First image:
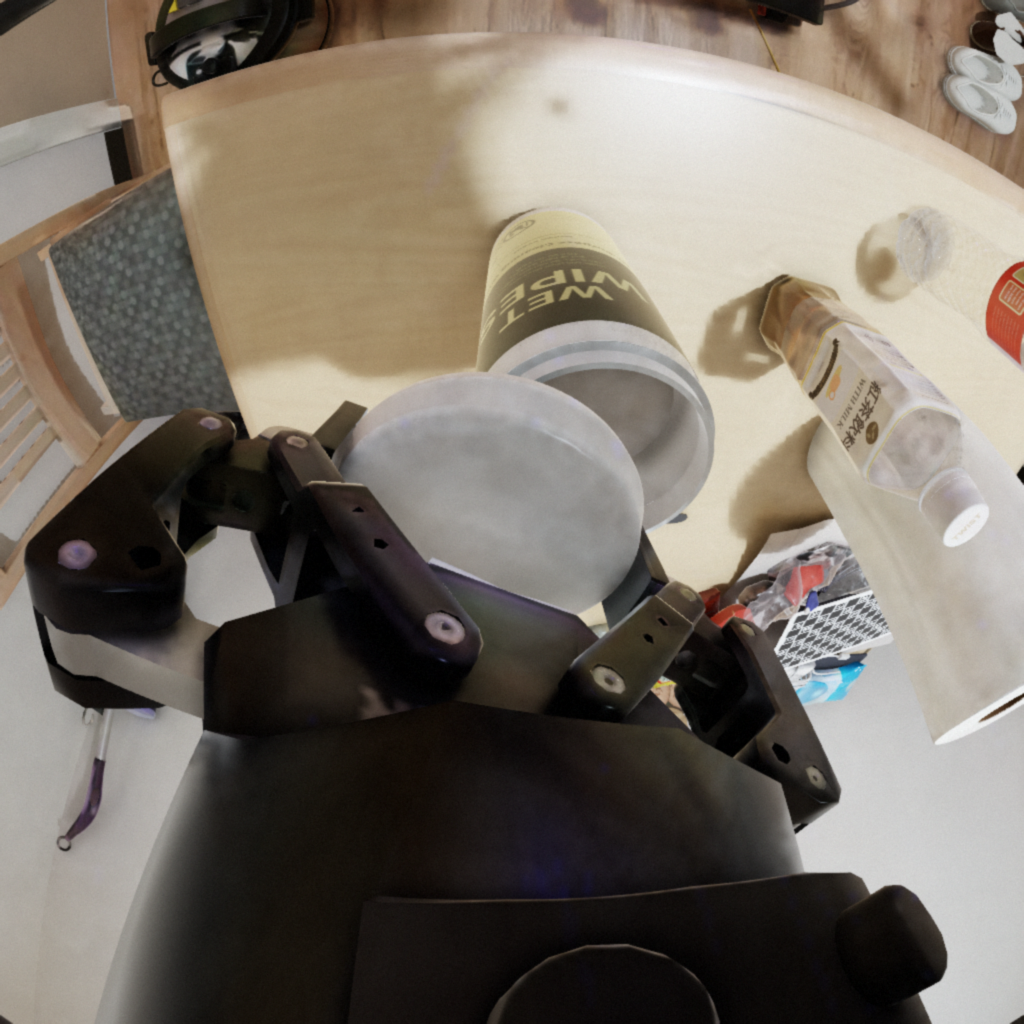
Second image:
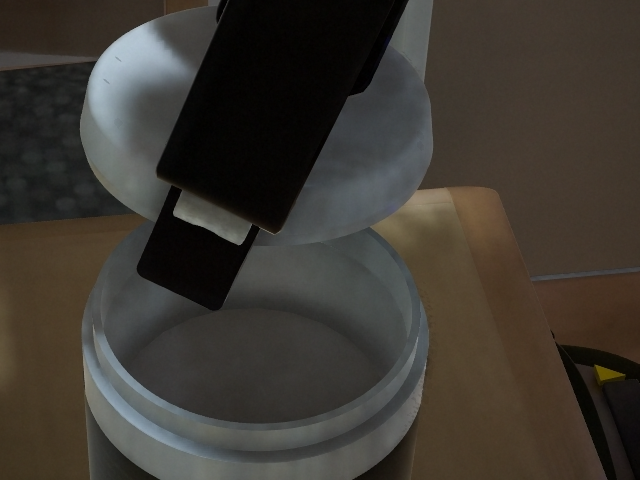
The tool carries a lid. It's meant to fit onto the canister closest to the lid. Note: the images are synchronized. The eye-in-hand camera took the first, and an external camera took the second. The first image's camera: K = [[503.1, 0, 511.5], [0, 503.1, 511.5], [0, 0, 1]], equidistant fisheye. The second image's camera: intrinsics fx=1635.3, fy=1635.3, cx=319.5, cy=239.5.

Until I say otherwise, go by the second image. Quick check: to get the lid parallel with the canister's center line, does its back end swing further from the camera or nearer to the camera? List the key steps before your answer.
If it were straight, the lid would be seen about 50° from end-on
It's seen about 56° from end-on
Its back end leans 56 - 50 = 6° further from the camera, so its leading end points nearer to the camera
So: Nearer
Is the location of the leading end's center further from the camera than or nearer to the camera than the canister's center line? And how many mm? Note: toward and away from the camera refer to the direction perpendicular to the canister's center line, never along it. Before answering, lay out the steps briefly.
The second image: leading end at [257, 139], canister at [257, 301]
The first image: leading end at [488, 505], canister at [598, 469]
Let g be the gap along the axis, d the offset away from the second image's camera, and s the offset to the right in the second image
s ≈ -1.0 mm
In the second image it looks 39.2 mm out along the axis: 0.7 g + 0.71 d = 39.2
In the first image it looks 4.5 mm out along the axis: 0.67 g - 0.3 d - 0.68 s = 4.5
Solving: g = 21.1 mm, d = 34.4 mm
So: Further, 34.4 mm
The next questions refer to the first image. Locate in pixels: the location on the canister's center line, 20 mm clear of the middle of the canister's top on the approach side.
[605, 515]
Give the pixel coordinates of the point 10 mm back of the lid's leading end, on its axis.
[483, 530]
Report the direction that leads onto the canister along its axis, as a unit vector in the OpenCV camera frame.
[0.01, -0.72, 0.69]
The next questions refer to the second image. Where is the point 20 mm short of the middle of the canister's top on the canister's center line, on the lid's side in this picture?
[258, 239]
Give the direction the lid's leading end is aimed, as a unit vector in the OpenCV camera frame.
[-0.08, 0.79, 0.61]
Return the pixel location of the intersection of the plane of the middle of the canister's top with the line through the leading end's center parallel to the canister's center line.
[255, 204]
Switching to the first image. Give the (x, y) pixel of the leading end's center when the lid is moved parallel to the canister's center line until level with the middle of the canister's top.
[491, 456]
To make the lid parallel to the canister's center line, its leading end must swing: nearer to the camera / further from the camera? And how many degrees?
Nearer, 3 deg
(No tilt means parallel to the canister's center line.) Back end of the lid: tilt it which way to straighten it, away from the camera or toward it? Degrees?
Away from the camera, 3°
